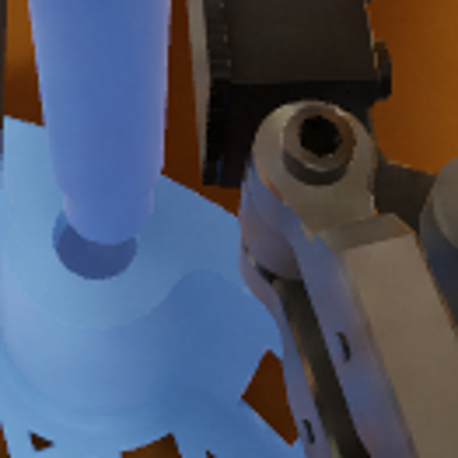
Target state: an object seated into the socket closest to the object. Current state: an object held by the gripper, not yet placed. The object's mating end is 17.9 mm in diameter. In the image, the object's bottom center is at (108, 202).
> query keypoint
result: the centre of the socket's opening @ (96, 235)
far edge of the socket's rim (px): (94, 192)
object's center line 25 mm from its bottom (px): (105, 145)
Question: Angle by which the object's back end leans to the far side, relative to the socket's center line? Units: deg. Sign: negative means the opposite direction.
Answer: 4
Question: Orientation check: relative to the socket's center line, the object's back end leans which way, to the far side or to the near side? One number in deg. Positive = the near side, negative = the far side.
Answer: -4
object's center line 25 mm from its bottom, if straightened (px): (106, 153)
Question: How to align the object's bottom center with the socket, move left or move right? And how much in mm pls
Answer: 3 mm left
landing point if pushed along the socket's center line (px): (109, 237)
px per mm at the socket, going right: 4.6
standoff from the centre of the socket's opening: 21 mm
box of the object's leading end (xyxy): [63, 160, 153, 246]
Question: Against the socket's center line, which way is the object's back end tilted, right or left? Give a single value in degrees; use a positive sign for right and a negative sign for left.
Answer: 0
